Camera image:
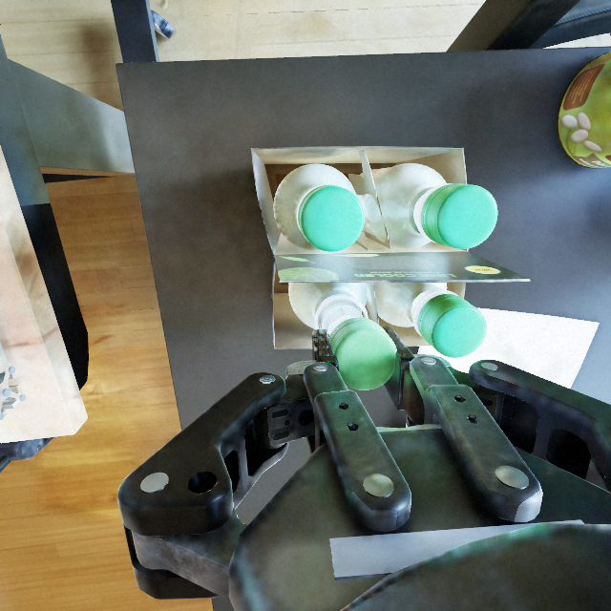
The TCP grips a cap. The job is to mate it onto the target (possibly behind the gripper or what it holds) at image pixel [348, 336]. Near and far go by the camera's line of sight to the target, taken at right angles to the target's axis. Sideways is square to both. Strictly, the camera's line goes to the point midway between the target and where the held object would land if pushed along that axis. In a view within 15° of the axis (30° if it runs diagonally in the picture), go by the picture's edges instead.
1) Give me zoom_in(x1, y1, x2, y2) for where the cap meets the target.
zoom_in(310, 300, 410, 400)
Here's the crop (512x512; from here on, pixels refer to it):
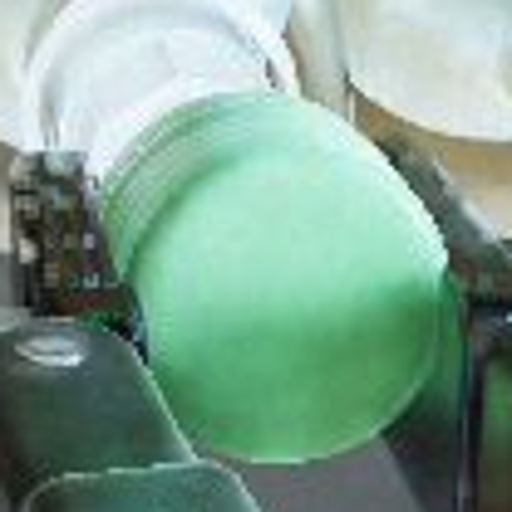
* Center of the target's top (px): (196, 188)
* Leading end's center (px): (242, 240)
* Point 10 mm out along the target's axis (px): (218, 236)
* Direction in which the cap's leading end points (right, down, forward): [-0.06, -0.19, 0.98]
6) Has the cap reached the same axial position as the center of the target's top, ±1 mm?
No
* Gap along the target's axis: 6 mm
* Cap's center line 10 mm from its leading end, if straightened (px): (268, 293)
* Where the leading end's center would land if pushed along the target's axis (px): (227, 211)
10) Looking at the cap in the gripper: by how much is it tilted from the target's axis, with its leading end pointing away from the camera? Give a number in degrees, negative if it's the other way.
7
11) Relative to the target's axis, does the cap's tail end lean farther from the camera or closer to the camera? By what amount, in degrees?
7 deg closer
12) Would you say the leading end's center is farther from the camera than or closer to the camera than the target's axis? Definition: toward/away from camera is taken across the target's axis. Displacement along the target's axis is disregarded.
Farther
